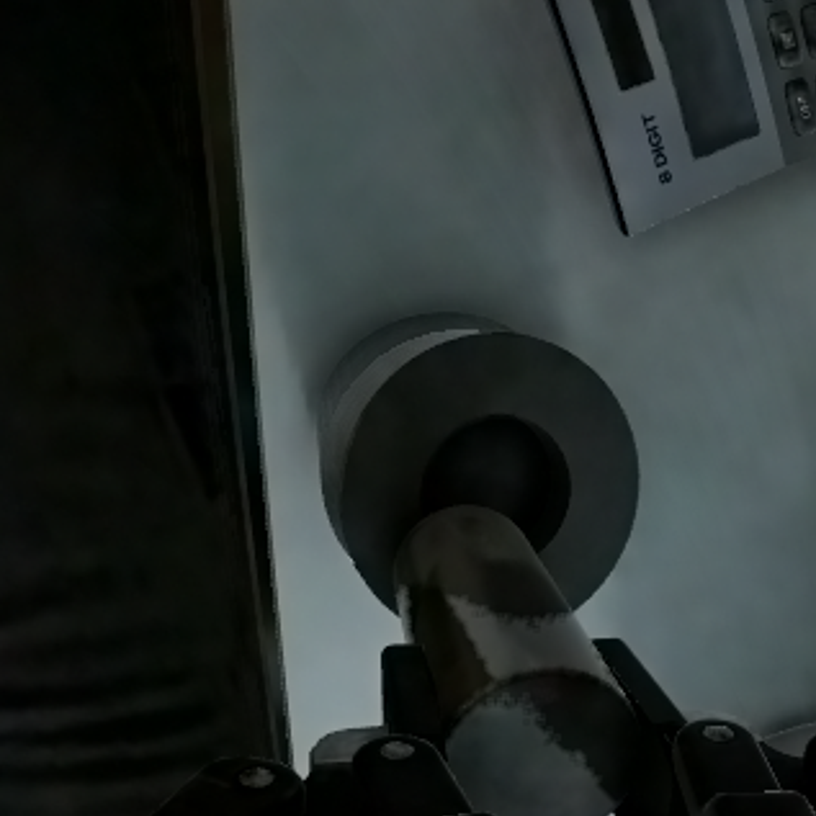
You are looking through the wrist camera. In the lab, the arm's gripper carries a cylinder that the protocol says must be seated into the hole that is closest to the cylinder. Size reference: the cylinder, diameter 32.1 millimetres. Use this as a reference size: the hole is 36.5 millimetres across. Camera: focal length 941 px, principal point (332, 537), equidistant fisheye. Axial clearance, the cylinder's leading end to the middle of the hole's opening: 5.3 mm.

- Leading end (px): (463, 572)
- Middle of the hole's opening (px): (497, 493)
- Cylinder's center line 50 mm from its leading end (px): (503, 671)
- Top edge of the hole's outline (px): (499, 413)
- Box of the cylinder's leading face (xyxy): [392, 504, 532, 636]
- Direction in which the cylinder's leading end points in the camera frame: [-0.01, -0.32, 0.95]
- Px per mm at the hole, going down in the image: 4.3
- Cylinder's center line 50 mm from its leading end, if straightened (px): (538, 645)
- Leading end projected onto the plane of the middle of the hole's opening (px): (457, 566)
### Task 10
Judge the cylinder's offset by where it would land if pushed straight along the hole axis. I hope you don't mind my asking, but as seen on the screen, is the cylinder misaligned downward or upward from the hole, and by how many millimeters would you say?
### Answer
Downward, 17 mm
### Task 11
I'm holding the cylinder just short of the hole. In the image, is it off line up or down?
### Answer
down
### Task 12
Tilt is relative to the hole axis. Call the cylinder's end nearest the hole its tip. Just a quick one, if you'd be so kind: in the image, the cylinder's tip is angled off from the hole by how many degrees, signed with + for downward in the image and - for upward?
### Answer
-5°
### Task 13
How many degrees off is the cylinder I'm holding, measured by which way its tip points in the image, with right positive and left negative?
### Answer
7°
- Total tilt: 9°
